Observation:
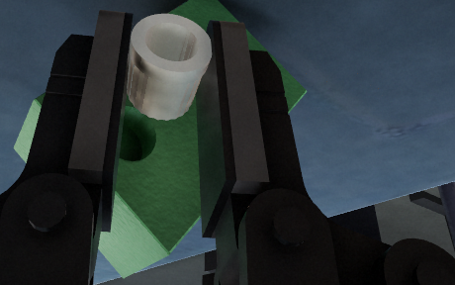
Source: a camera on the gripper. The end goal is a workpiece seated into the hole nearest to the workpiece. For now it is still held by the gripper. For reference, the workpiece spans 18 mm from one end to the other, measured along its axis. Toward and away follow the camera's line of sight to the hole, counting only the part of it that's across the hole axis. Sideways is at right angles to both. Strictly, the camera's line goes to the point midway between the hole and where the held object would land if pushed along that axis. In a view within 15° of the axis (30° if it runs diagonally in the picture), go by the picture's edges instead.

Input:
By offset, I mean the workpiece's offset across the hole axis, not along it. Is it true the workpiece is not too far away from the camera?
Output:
Yes
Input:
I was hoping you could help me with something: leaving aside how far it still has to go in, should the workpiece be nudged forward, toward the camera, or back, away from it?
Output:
back
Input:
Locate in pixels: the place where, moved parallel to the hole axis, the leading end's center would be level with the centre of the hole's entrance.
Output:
(117, 146)
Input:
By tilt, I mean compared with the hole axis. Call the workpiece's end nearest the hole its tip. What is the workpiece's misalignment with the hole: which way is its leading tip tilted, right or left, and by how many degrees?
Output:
Right, 16.1 degrees
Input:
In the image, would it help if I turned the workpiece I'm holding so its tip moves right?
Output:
No
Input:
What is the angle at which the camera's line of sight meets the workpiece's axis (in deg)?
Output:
39.3 degrees
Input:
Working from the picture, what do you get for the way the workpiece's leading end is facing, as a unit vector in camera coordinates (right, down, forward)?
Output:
[-0.17, 0.68, 0.71]
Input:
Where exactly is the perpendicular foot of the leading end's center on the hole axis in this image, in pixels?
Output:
(170, 83)
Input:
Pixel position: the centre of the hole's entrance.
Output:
(128, 132)
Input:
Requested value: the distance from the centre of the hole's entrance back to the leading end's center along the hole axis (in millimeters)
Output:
28 mm
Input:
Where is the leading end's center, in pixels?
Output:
(158, 98)
